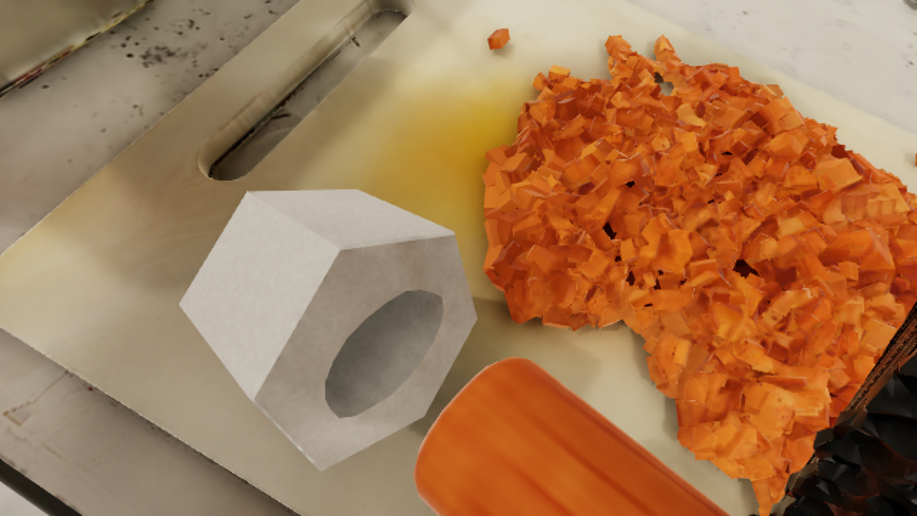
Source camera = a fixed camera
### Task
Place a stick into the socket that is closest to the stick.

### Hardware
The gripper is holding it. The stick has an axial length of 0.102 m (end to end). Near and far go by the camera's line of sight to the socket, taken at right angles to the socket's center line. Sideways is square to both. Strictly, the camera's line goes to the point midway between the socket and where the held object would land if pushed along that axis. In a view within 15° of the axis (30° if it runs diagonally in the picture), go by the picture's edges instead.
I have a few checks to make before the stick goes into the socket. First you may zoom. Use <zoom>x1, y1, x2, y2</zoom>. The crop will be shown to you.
<zoom>210, 96, 630, 516</zoom>
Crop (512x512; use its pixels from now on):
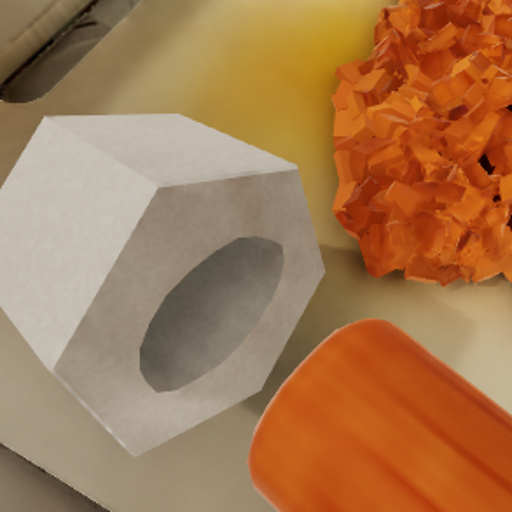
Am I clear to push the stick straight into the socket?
Not yet. Swing the stick's rear end 2° toward the top of the picture and 8° nearer to the camera, pivoting on its leading end. Then guide it straight in.
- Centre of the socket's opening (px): (219, 309)
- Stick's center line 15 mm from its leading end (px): (395, 459)
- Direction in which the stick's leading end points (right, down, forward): [-0.73, -0.44, 0.52]
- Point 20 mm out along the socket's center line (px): (308, 378)
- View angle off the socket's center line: 51°
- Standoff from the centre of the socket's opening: 20.2 mm
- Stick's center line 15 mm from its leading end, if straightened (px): (394, 452)
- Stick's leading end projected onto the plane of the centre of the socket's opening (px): (215, 311)
